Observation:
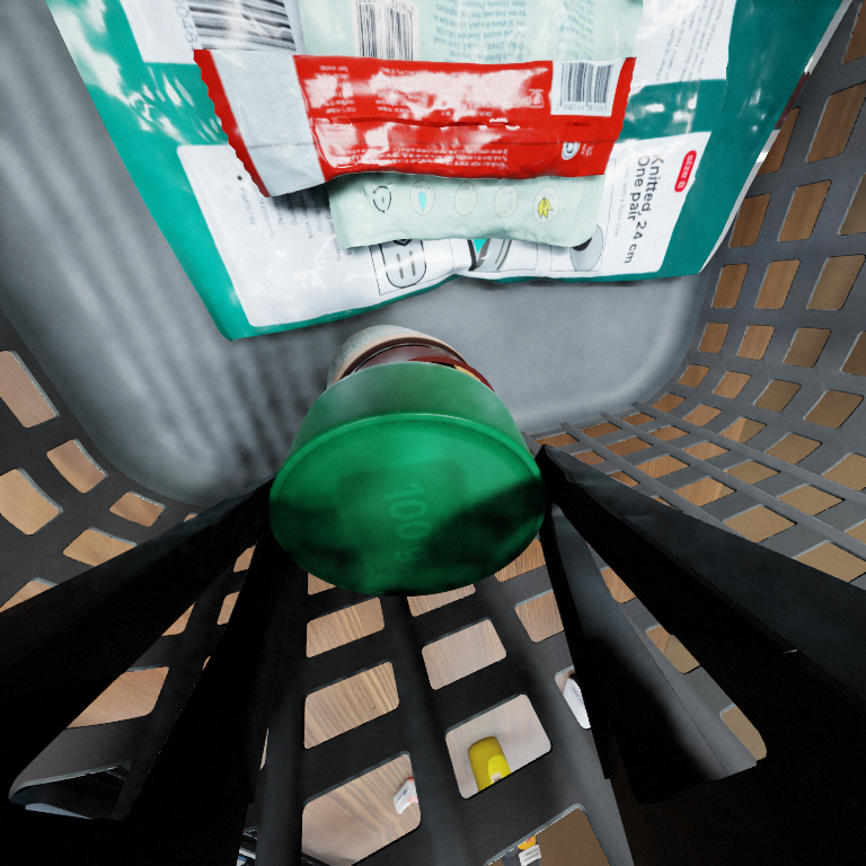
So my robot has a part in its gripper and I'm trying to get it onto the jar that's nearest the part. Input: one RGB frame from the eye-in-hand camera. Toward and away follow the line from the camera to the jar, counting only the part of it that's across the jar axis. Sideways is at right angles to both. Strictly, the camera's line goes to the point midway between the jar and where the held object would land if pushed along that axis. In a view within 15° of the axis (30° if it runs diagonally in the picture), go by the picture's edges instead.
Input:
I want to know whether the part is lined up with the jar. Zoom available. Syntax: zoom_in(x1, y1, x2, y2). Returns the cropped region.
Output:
zoom_in(210, 200, 620, 610)
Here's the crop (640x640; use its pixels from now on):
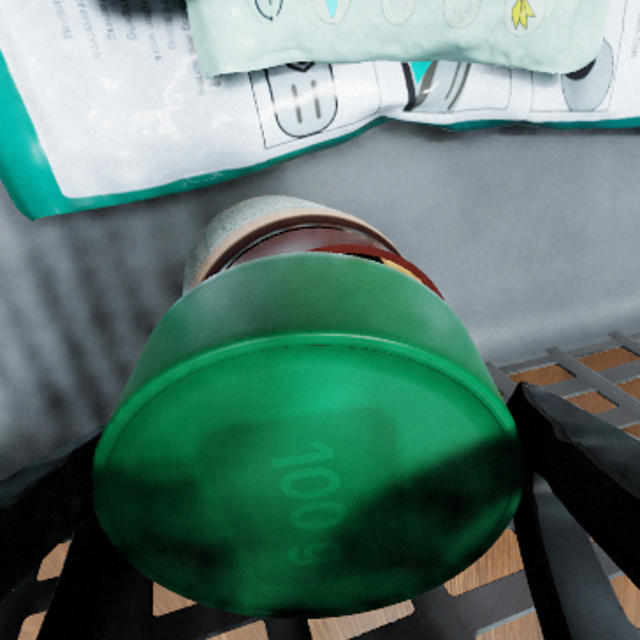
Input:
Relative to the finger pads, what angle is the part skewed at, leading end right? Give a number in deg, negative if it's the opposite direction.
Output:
-2
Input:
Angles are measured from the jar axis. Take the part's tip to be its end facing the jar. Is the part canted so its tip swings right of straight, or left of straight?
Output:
Right
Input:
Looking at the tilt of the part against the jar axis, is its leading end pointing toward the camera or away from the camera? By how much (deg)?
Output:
toward, 3°
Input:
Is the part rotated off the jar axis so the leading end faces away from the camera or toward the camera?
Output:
toward
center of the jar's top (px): (340, 377)
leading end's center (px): (314, 412)
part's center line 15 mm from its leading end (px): (315, 470)
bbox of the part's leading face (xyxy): [137, 252, 480, 519]
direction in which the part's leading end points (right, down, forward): [-0.08, -0.57, 0.82]
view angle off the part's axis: 41°
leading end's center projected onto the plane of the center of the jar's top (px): (300, 386)
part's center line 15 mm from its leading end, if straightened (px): (336, 456)
